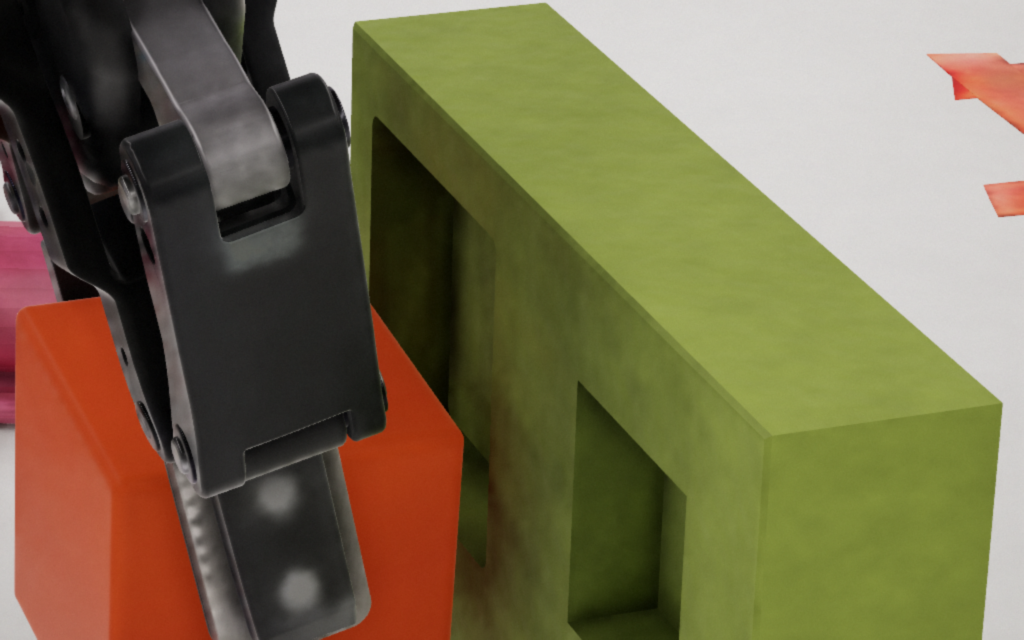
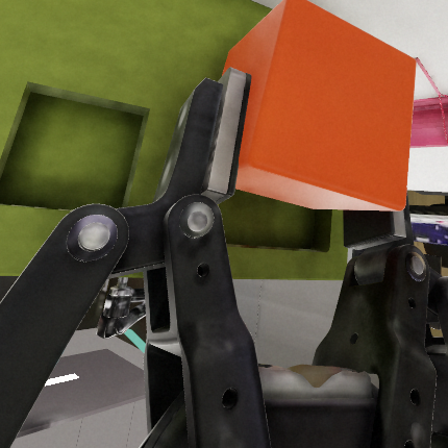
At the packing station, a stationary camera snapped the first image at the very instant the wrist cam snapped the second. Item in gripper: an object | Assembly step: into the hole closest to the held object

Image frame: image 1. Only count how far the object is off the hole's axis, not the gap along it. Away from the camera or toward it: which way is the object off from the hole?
toward
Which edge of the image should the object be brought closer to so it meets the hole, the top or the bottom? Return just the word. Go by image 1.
top
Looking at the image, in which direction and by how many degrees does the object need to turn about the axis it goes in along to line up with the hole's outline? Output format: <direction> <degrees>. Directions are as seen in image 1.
counterclockwise 6
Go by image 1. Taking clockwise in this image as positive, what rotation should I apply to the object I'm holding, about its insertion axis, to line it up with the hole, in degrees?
-6°
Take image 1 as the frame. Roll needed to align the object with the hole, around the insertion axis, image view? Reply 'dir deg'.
ccw 6
